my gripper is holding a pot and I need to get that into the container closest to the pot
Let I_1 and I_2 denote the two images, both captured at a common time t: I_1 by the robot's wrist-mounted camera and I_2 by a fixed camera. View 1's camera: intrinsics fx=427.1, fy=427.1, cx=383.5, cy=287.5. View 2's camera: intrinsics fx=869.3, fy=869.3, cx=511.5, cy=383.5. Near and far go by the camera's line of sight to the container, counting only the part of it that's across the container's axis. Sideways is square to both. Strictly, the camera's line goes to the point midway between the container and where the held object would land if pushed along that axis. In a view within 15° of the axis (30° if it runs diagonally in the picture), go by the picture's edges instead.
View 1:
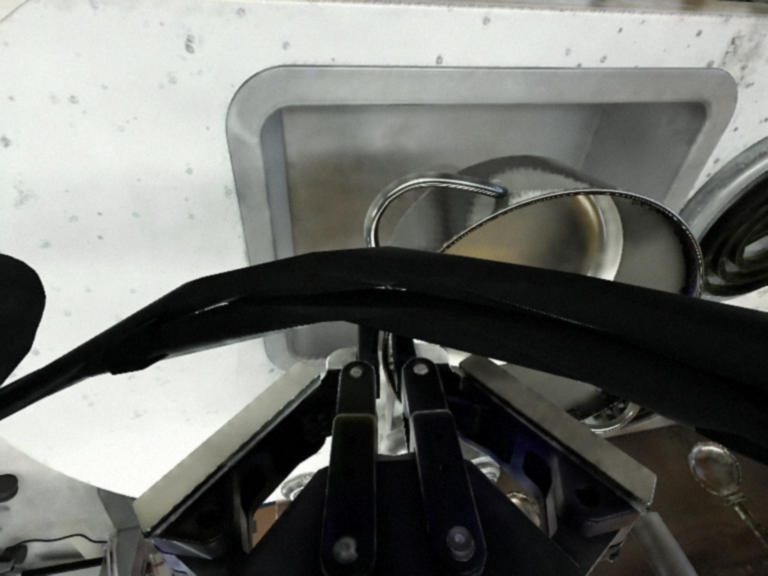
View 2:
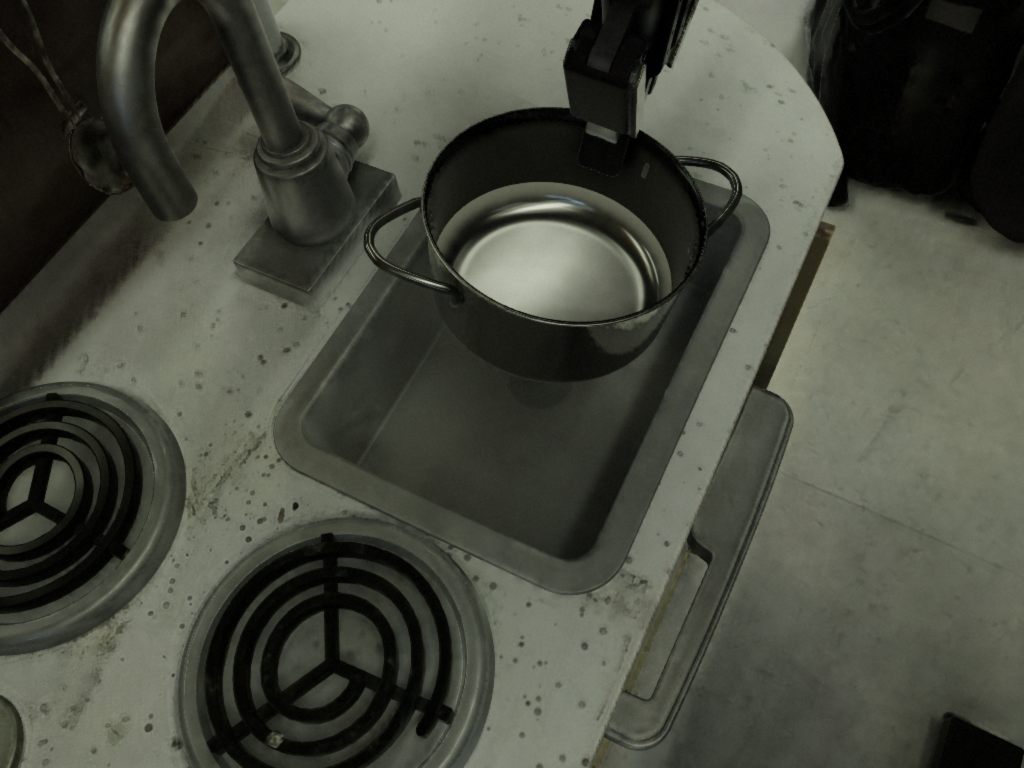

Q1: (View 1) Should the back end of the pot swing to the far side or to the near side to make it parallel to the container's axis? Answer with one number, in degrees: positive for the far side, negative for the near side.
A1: 8
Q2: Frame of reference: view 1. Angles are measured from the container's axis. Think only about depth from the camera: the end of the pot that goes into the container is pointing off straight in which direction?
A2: Away from the camera
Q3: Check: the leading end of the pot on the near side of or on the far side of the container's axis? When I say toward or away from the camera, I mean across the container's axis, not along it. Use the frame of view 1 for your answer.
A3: near side
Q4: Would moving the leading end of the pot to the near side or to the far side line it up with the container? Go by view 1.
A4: far side
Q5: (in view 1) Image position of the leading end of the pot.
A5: (492, 262)
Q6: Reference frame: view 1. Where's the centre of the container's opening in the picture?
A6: (478, 247)
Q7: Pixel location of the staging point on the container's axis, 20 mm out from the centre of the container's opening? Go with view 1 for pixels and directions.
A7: (492, 268)
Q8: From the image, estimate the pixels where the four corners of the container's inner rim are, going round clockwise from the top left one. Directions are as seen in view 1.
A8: (254, 106), (718, 100), (599, 323), (289, 364)
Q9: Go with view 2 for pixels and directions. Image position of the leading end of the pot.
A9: (549, 290)
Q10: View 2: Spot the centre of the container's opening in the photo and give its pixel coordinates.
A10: (534, 318)
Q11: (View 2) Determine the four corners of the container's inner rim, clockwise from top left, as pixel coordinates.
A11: (497, 131), (750, 214), (584, 570), (290, 434)
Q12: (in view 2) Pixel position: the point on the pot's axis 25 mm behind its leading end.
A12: (555, 258)
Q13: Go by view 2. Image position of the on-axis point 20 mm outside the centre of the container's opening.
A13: (533, 296)
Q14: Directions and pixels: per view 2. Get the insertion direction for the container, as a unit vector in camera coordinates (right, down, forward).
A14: [0.05, 0.49, 0.87]
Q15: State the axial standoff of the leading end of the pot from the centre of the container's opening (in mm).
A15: 24 mm
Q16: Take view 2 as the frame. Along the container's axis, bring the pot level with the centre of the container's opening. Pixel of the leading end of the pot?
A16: (549, 317)
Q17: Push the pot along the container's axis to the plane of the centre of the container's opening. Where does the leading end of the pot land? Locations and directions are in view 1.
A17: (474, 237)
